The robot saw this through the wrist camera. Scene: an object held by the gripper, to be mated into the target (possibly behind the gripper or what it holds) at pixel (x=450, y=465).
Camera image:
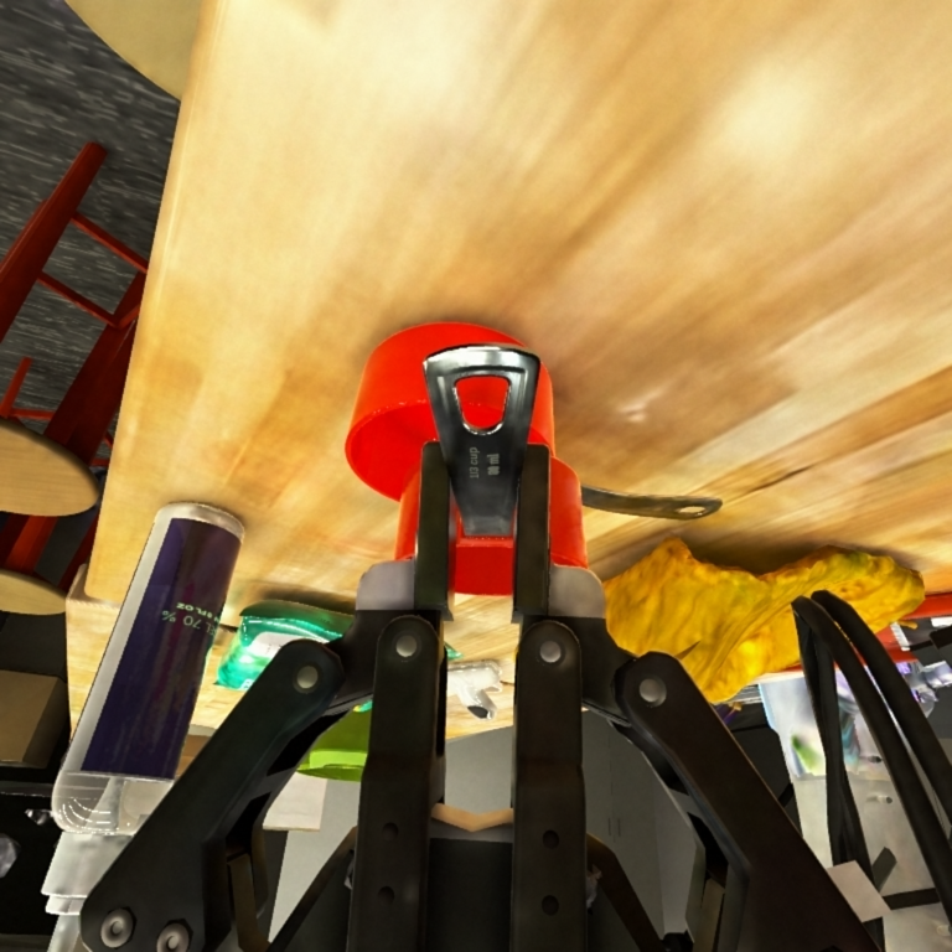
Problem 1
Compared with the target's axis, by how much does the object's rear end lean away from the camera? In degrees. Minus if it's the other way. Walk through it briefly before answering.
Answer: If it were straight, the object would be seen about 60° from end-on
It's seen about 66° from end-on
Its rear end leans 66 - 60 = 6° farther from the camera, so its leading end points closer to the camera
=> 6

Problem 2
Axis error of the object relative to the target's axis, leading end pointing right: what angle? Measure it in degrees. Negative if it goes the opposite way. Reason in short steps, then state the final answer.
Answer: Leading end at (491, 482)
30 mm back along its center line: (489, 567)
If it were straight, that would be at (486, 563)
The difference has a component of 2.9 px right
At about 3.12 px/mm, that's 2.9 / 3.12 = 0.9 mm
Its rear end leans asin(0.9 / 30) = 2° that way, so its leading end points left
=> -2

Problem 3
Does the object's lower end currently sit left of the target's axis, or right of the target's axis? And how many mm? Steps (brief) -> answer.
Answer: Leading end at (491, 482), target at (450, 465)
Gap along the axis ≈ 5.7 mm
Pushed straight in, it lands at (492, 467)
Its miss has a component of 42.2 px right
Scale that way ≈ 2.87 px/mm
Offset = 42.2 / 2.87 = 14.7 mm
=> 14.7 mm right
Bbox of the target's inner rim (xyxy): [350, 404, 548, 510]
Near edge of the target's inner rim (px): (451, 404)
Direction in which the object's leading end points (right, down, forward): [0.03, -0.91, 0.41]
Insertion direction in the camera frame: [0.06, -0.86, 0.51]
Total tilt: 7°
